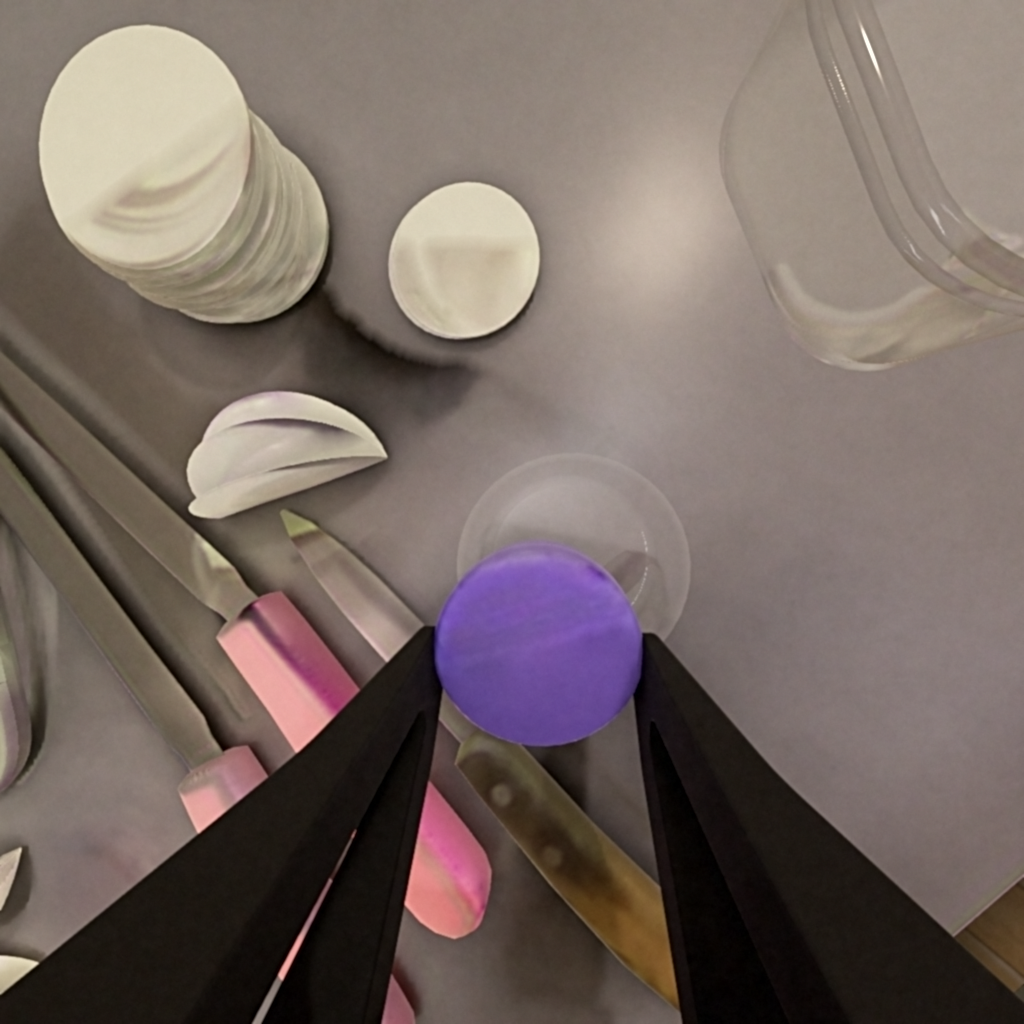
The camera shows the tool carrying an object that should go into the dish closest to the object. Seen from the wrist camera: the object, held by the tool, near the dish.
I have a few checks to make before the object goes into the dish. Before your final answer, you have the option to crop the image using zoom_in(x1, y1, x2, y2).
zoom_in(330, 320, 770, 760)
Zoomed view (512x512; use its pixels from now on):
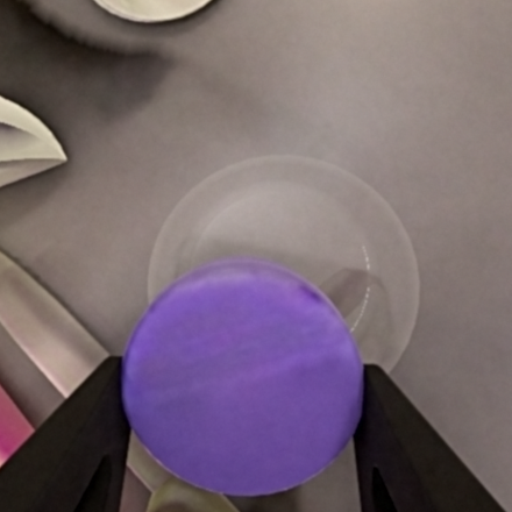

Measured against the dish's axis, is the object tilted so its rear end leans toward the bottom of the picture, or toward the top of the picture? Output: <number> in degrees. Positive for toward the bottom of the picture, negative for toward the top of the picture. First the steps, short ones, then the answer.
Leading end at [242, 345]
10 mm back along its center line: [240, 367]
If it were straight, that would be at [240, 363]
The difference has a component of 4.4 px toward the bottom of the picture
At about 5.39 px/mm, that's 4.4 / 5.39 = 0.8 mm
Its rear end leans asin(0.8 / 10) = 5° that way, so its leading end points toward the top of the picture
Final answer: 5

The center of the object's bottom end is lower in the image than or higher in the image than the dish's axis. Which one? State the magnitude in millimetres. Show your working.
Leading end at [242, 345], dish at [280, 290]
Gap along the axis ≈ 10.9 mm
Pushed straight in, it lands at [243, 329]
Its miss has a component of 40.0 px toward the bottom of the picture
Scale that way ≈ 4.39 px/mm
Offset = 40.0 / 4.39 = 9.1 mm
Final answer: Lower, 9.1 mm

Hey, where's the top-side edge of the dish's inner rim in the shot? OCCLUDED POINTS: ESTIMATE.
[281, 162]

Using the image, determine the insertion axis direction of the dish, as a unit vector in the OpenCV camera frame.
[0.09, -0.06, 0.99]

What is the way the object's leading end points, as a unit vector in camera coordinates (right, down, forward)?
[0.08, -0.15, 0.99]

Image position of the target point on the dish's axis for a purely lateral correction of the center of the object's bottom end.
[283, 301]

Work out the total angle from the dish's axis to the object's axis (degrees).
5°
